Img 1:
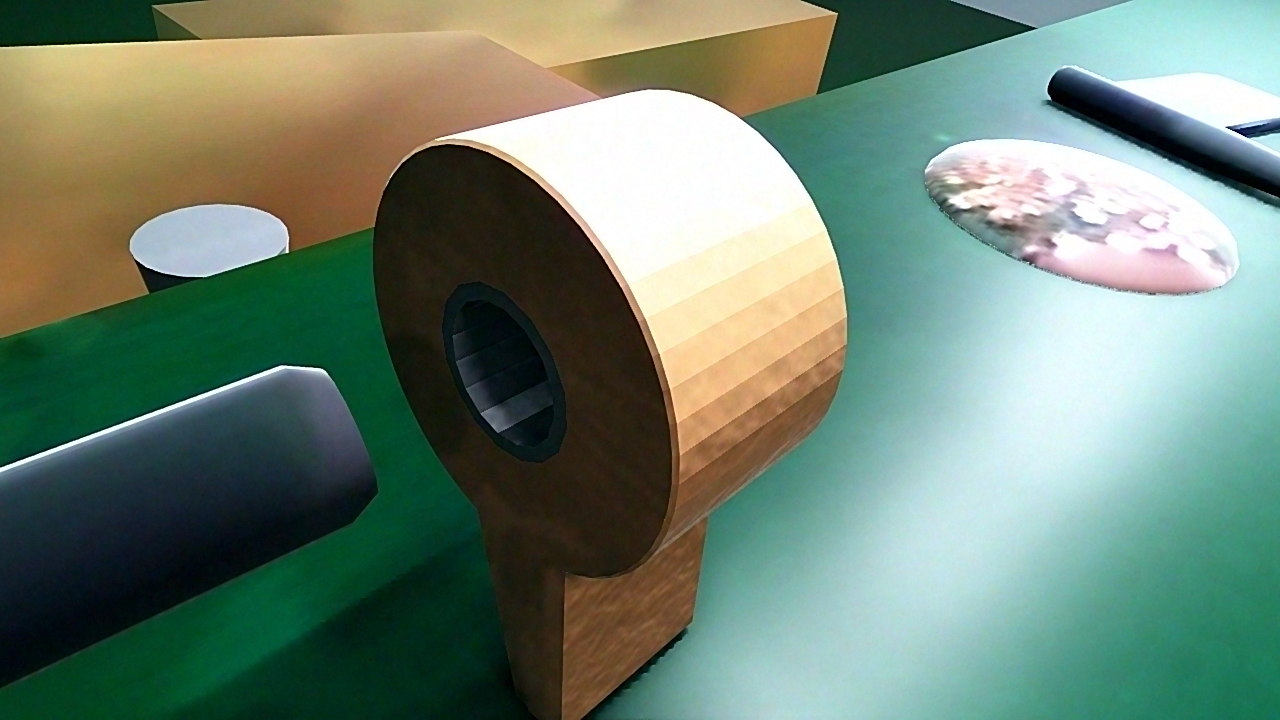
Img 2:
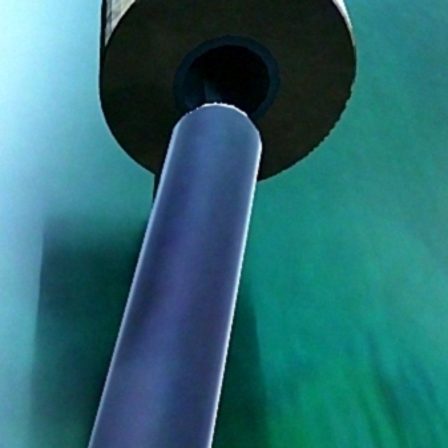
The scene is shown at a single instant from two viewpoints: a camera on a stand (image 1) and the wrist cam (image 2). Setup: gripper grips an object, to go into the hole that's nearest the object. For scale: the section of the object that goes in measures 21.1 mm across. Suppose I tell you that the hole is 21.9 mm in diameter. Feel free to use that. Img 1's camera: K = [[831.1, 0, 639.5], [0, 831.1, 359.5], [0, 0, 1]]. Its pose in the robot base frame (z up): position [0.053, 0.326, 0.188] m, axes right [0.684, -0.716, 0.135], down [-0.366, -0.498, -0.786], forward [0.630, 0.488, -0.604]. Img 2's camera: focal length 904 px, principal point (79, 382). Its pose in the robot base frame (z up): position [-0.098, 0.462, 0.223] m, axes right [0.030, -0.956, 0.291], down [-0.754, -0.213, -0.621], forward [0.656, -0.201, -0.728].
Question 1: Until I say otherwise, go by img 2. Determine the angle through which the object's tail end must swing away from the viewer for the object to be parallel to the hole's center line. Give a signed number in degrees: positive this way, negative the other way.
-1
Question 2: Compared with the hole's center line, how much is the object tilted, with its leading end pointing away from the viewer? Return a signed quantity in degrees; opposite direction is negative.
-1
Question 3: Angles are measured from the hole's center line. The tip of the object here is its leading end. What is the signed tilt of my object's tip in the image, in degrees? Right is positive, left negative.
12°
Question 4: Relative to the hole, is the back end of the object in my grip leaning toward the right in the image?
No
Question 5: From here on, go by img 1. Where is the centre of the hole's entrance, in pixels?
(500, 374)
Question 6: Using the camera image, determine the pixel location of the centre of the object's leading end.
(348, 433)
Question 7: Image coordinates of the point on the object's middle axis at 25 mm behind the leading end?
(131, 523)
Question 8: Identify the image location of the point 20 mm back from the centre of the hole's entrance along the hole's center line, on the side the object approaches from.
(373, 435)
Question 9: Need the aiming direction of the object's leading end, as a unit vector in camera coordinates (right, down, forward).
[0.81, -0.36, 0.47]
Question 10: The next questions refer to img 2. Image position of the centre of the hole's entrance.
(225, 85)
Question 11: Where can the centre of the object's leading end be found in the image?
(218, 134)
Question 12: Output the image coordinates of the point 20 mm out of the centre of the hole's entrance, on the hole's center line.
(232, 130)
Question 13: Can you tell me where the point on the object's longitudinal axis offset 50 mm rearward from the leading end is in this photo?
(185, 281)
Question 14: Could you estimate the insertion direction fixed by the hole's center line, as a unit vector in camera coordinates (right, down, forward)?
[0.03, -0.75, 0.66]
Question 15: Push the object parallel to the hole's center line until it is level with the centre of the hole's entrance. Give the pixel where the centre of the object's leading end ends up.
(212, 85)
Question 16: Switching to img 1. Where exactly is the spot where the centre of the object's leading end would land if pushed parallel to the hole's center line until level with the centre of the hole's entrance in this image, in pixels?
(485, 369)
